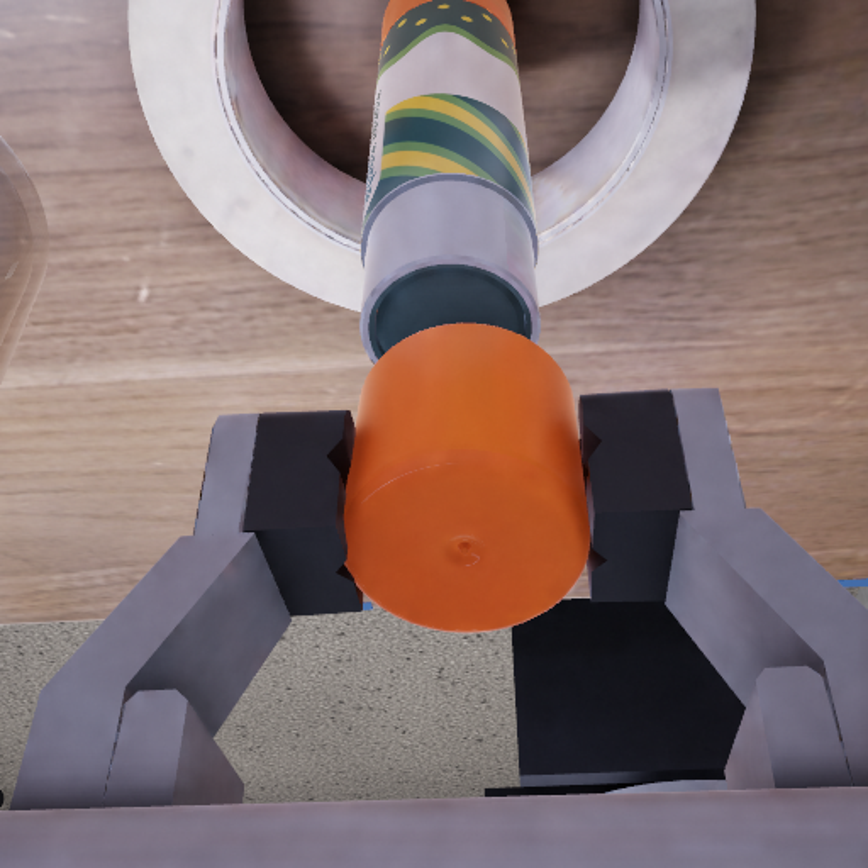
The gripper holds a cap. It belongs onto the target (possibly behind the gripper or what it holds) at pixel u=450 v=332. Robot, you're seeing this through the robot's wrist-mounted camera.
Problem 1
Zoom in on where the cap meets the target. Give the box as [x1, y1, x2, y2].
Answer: [250, 190, 760, 700]
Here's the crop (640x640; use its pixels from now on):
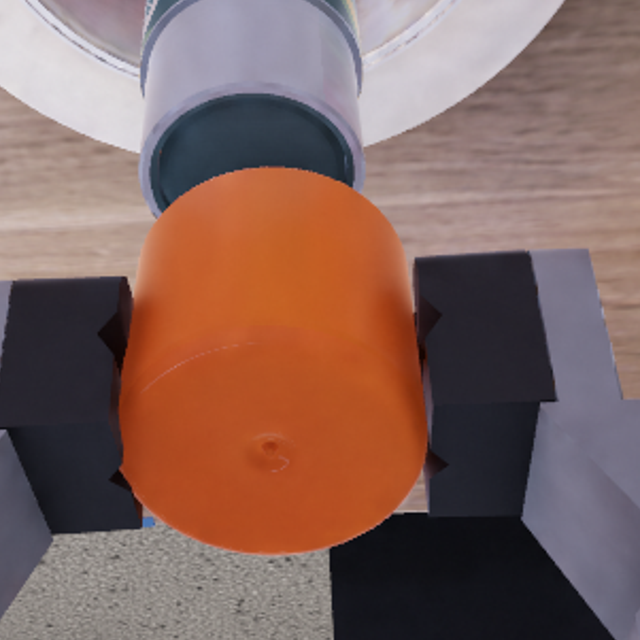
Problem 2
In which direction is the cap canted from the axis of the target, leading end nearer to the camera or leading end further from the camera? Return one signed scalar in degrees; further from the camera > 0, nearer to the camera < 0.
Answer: 7.3
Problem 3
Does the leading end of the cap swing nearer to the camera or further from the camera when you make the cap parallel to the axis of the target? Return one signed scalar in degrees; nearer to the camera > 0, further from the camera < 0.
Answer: 7.3
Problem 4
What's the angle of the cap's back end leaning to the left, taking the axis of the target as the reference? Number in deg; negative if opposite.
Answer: 1.3
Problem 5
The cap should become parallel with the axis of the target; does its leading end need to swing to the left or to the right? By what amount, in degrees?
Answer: 1.3° left
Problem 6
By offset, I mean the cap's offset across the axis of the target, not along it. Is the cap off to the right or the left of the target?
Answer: It's off to the right.
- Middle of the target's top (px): (252, 178)
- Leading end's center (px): (272, 283)
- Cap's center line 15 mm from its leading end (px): (270, 381)
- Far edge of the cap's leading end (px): (272, 386)
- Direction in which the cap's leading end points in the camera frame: [0.03, -0.60, 0.80]
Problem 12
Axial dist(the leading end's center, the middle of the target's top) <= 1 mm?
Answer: No
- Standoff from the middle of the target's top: 16.5 mm
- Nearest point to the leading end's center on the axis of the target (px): (252, 283)
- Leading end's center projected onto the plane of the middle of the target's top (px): (269, 177)
